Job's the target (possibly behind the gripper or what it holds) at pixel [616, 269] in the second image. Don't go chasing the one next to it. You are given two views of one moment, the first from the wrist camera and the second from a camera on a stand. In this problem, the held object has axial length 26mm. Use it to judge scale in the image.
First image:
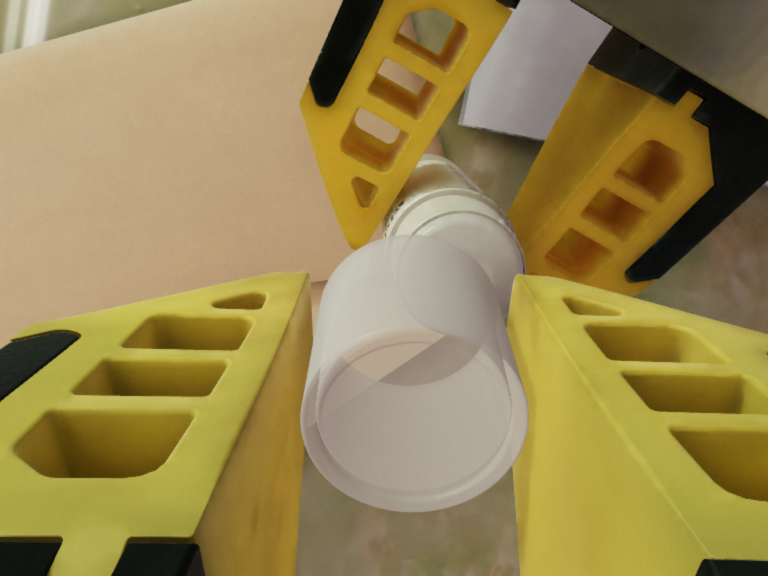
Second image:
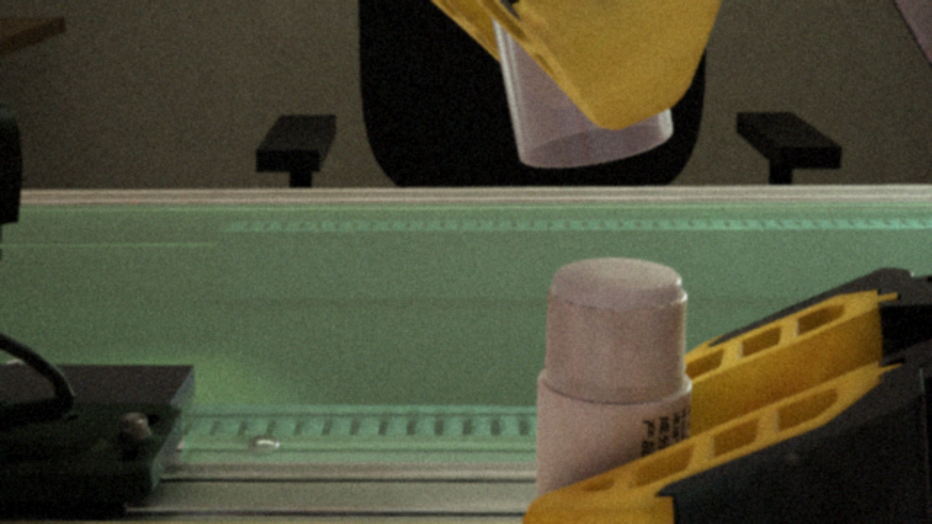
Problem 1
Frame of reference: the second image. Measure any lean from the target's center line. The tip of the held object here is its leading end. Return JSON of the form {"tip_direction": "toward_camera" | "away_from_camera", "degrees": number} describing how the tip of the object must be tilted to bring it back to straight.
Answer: {"tip_direction": "toward_camera", "degrees": 4}

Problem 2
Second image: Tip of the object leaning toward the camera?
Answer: No

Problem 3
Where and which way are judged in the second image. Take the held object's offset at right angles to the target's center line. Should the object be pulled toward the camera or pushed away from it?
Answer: pulled

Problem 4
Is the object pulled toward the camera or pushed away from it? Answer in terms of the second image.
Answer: pushed
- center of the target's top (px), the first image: (461,279)
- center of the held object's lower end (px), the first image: (408,316)
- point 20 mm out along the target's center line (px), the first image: (475,314)
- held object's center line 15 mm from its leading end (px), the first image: (411,372)
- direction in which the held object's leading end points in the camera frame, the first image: [0.00, -0.44, 0.90]
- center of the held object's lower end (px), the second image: (596,145)
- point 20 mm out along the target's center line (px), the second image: (619,146)
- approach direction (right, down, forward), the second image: [0.00, 0.97, 0.24]
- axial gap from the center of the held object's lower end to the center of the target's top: 19 mm
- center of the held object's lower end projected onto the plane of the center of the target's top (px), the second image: (594,256)
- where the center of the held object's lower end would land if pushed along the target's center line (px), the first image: (405,283)

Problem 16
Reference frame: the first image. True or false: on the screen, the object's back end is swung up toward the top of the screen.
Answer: False

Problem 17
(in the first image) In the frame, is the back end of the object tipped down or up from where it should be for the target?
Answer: down
